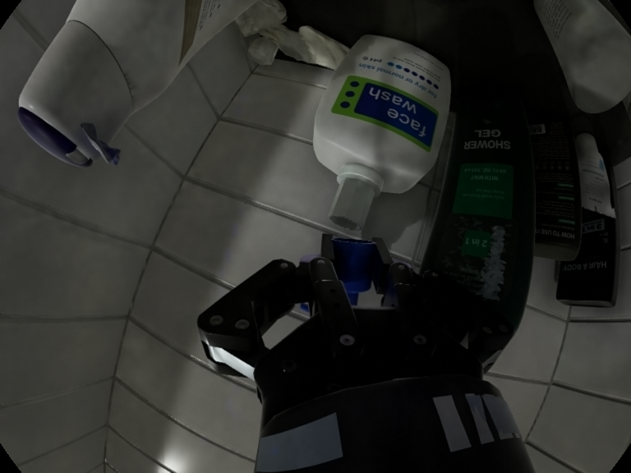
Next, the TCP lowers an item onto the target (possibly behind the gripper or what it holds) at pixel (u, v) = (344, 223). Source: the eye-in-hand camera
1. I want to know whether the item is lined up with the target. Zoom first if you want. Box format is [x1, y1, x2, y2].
[280, 190, 420, 330]
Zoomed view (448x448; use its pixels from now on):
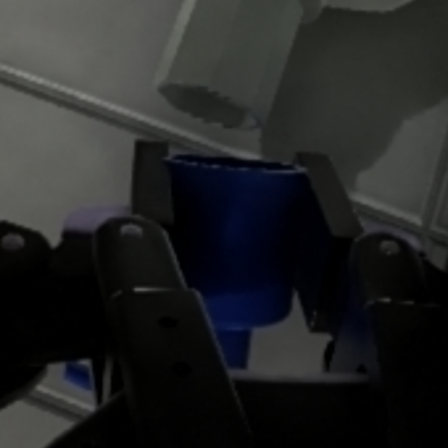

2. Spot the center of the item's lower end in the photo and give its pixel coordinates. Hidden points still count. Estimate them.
[234, 162]

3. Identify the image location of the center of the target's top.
[207, 106]

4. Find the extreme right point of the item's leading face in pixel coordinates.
[309, 168]

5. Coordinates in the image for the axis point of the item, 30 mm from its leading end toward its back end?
[221, 305]

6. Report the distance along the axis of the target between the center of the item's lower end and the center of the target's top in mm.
10 mm

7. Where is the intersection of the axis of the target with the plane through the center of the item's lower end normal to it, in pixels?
[191, 149]

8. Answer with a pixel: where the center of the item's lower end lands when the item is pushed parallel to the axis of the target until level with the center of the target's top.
[250, 118]

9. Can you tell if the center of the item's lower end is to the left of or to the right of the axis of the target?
right

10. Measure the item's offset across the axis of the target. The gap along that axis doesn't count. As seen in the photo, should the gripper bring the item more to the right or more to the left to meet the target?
It should bring it more to the left.

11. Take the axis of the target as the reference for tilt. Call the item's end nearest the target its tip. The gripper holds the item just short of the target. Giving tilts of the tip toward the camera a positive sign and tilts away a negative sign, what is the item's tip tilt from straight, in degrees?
+17.7°

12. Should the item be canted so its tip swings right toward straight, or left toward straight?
Right

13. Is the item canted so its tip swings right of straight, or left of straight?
Left

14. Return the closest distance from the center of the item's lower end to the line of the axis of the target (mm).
10 mm
